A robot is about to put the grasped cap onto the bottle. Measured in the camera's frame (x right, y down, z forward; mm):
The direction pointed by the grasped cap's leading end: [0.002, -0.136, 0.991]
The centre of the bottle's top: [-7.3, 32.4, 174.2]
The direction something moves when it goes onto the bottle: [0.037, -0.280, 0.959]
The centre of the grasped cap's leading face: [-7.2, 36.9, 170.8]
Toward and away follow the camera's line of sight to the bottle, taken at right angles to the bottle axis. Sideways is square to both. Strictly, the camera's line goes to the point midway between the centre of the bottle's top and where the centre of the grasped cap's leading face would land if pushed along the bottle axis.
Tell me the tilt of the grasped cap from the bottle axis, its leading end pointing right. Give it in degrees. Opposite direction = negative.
-1
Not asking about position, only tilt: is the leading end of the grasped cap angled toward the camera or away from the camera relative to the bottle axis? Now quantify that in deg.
Away, 9°
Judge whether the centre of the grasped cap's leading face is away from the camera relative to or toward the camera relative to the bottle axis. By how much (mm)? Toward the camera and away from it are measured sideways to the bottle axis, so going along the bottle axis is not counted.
Away, 3 mm
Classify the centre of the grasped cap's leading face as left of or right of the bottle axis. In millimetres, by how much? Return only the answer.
Right, 1 mm
